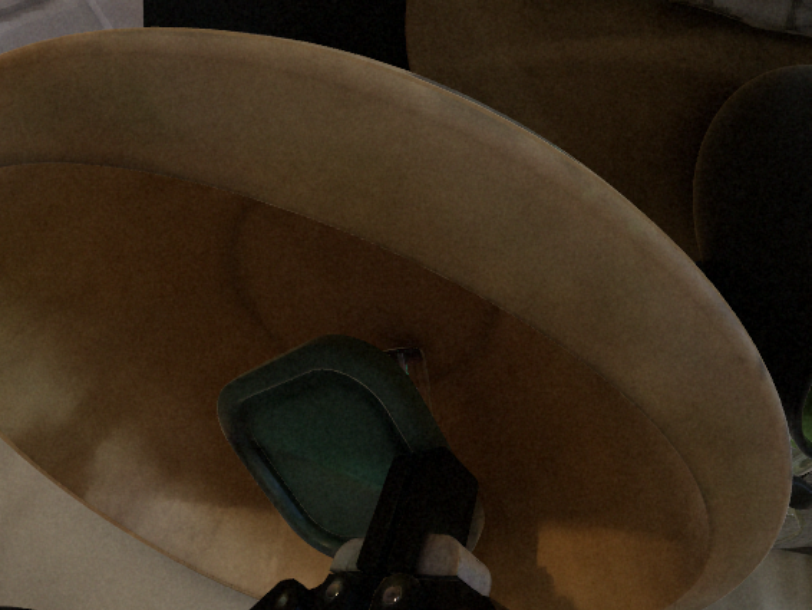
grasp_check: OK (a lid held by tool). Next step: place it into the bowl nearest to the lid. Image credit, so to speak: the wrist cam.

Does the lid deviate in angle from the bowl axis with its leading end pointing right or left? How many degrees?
right, 18 degrees
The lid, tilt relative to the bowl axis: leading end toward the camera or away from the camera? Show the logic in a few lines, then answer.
Leading end at (342, 465)
10 mm back along its center line: (327, 483)
If it were straight, that would be at (333, 490)
The difference has a component of 2.1 px toward the camera
At about 1.06 px/mm, that's 2.1 / 1.06 = 2.0 mm
Its tail end leans asin(2.0 / 10) = 12° that way, so its leading end points away from the camera
So: away
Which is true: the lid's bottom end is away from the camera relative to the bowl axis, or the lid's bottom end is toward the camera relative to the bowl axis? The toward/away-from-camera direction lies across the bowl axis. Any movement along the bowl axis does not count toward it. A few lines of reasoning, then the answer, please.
Leading end at (342, 465), bowl at (301, 418)
Gap along the axis ≈ 21.5 mm
Pushed straight in, it lands at (358, 418)
Its miss has a component of 20.8 px toward the camera
Scale that way ≈ 1.24 px/mm
Offset = 20.8 / 1.24 = 16.8 mm
So: toward
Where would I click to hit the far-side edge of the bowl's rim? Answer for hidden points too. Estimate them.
(278, 504)
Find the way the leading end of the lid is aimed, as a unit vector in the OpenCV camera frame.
[0.50, -0.44, 0.75]
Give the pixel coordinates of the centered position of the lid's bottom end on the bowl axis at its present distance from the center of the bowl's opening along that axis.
(283, 461)
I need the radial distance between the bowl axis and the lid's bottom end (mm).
27.0 mm
